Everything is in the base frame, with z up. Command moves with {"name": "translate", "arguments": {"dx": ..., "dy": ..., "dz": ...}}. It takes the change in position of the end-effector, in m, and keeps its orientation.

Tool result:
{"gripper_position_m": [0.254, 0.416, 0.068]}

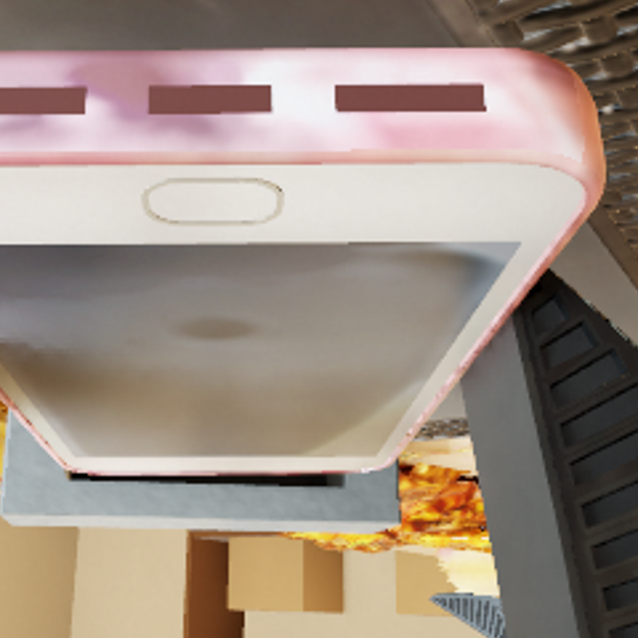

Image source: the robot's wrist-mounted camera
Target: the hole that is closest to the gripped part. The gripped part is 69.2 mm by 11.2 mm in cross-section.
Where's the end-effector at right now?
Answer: [0.254, 0.416, 0.068]
